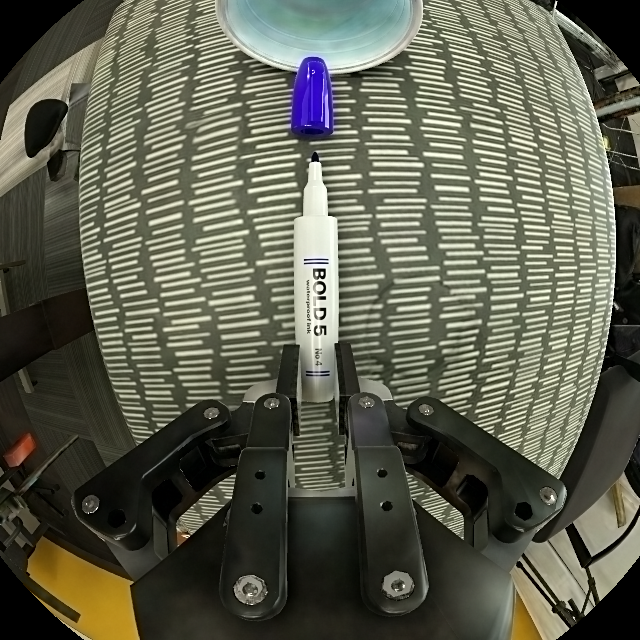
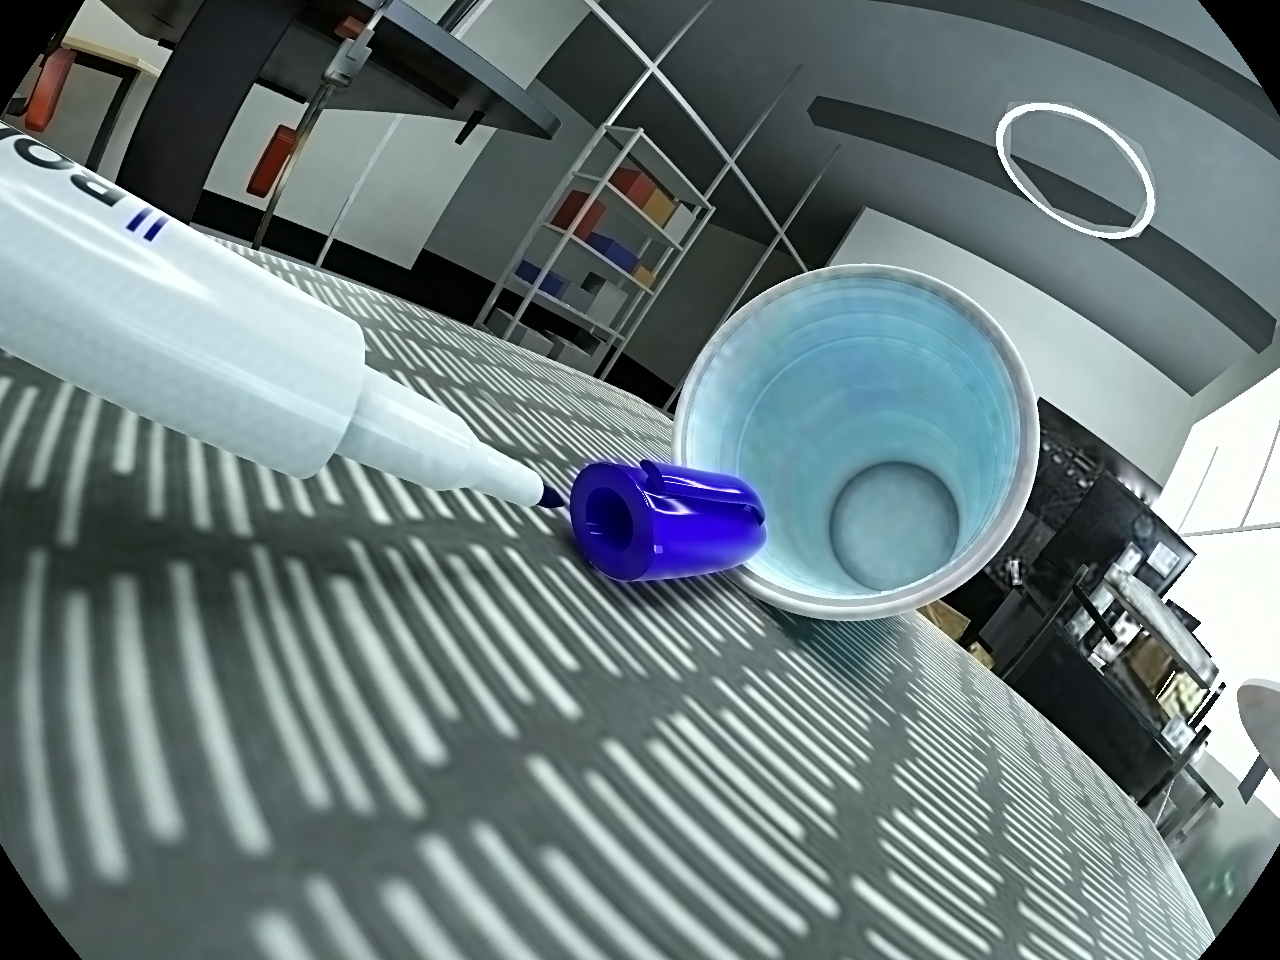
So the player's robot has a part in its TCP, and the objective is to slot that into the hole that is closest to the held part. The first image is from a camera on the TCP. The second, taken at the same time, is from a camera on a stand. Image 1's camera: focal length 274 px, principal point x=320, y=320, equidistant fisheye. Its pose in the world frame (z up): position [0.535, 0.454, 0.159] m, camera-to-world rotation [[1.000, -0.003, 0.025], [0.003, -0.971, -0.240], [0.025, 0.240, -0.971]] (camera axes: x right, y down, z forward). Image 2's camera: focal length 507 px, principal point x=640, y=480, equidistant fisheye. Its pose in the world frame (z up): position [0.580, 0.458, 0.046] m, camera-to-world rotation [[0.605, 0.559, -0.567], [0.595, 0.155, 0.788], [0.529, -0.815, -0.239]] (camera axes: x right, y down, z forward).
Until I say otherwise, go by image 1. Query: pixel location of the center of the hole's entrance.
x=312, y=131

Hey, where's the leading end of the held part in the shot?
x=315, y=151

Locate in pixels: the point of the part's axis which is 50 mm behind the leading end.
x=316, y=243

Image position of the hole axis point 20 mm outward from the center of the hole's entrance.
x=311, y=165

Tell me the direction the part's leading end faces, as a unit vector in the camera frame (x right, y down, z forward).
[-0.01, -1.00, -0.06]

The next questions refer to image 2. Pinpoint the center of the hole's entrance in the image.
x=609, y=519

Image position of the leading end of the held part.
x=563, y=503

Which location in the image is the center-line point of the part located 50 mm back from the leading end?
x=212, y=341

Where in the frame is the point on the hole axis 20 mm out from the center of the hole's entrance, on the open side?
x=511, y=511

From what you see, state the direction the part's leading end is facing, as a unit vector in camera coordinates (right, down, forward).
[0.48, 0.29, 0.83]

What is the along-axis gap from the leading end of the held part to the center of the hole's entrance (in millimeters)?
13.2 mm

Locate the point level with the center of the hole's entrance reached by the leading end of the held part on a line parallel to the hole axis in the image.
x=623, y=510

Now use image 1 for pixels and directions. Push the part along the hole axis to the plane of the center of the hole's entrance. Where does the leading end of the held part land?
x=315, y=129

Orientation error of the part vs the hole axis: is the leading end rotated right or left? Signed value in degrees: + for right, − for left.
-1

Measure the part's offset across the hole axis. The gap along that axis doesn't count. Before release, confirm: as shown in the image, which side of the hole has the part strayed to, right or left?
Right

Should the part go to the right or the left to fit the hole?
It should go to the left.

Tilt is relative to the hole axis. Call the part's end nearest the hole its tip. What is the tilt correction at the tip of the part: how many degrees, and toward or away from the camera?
13° toward the camera

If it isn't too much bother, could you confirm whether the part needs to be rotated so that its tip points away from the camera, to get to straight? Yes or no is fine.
No

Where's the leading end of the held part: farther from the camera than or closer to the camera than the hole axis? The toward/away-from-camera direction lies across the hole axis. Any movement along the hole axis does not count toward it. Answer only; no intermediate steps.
closer

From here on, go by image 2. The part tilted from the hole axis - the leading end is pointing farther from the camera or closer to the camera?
farther

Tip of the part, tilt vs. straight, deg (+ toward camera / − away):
-8°
